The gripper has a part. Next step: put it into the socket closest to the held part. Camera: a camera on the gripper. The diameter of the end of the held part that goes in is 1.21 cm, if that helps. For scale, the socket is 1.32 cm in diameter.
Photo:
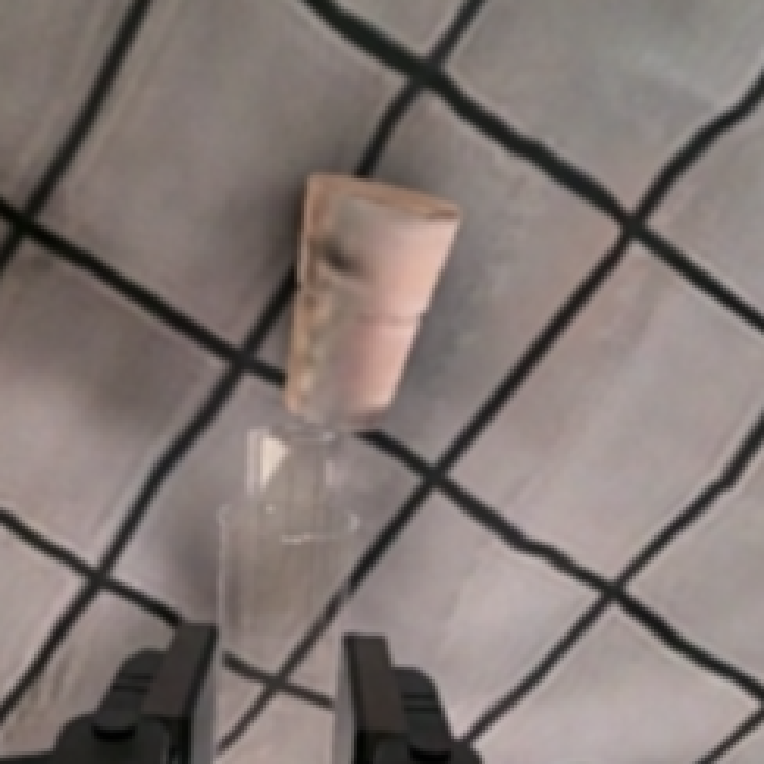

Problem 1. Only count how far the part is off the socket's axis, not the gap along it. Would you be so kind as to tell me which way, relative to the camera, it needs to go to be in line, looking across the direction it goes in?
Away from the camera
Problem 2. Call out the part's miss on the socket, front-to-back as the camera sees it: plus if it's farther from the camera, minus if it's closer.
-2.8 mm
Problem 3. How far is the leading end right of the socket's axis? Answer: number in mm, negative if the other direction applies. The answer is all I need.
-4.9
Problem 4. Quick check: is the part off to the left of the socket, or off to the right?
It's off to the left.
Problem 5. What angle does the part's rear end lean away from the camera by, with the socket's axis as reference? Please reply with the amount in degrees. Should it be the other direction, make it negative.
-11
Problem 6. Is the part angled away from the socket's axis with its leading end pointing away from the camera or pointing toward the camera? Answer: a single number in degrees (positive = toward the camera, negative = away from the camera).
-11
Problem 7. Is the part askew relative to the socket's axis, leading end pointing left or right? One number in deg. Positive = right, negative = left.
-9
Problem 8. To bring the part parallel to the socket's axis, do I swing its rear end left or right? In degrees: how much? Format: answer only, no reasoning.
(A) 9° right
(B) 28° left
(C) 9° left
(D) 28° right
C
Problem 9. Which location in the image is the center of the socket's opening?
(333, 412)
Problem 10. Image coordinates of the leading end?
(293, 433)
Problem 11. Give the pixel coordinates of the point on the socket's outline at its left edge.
(288, 401)
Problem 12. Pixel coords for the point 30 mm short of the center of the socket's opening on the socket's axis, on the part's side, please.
(291, 586)
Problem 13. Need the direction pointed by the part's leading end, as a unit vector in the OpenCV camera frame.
[0.06, -0.98, -0.21]
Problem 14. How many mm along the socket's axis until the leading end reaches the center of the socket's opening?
3.7 mm
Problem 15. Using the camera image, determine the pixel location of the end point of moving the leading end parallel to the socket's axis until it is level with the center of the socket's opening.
(298, 410)
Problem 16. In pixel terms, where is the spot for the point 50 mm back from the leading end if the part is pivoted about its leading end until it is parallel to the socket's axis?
(231, 709)
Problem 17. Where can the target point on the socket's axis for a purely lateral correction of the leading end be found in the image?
(327, 434)
